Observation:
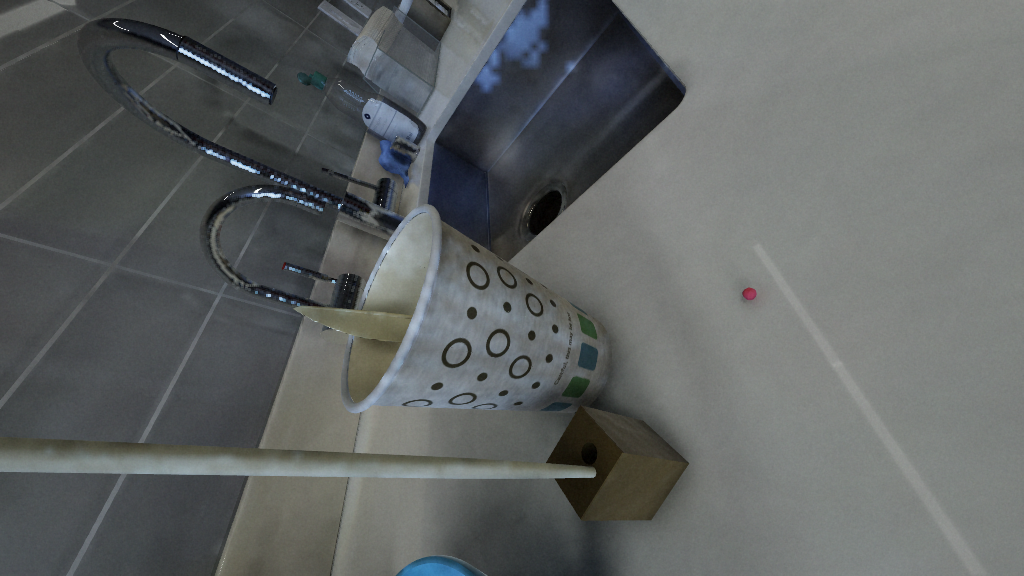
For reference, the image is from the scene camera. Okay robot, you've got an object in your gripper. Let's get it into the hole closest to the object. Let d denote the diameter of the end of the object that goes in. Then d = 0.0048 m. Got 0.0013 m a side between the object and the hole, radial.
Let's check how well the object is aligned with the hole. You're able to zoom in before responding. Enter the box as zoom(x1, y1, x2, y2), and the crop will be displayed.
zoom(530, 420, 660, 550)
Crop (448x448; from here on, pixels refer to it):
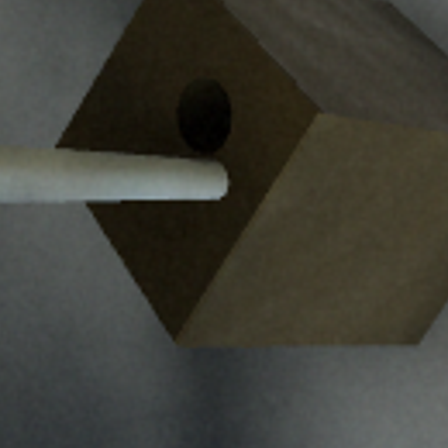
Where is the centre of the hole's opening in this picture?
(203, 115)
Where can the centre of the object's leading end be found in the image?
(218, 179)
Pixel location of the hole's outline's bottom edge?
(203, 154)
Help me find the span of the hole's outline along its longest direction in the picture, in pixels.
78
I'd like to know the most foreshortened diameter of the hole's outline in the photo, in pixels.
55
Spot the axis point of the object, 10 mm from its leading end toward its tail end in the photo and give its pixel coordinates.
(141, 177)
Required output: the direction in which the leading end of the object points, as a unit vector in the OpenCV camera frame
[0.84, 0.27, 0.47]
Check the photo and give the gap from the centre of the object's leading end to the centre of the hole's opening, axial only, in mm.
3
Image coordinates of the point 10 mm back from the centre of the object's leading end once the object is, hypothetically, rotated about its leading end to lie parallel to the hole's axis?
(148, 172)
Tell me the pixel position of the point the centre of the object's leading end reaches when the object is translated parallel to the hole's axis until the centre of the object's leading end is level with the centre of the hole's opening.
(240, 182)
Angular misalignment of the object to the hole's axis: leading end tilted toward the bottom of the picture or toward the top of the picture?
up
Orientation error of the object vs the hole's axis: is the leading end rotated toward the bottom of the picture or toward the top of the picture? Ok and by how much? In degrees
3° up
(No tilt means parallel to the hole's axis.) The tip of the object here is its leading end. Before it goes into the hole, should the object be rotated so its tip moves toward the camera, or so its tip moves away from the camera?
It should be rotated so its tip moves away from the camera.
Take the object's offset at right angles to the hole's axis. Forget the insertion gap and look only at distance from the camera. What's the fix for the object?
Move it away from the camera.
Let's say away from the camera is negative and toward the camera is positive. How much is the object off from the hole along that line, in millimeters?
+5 mm
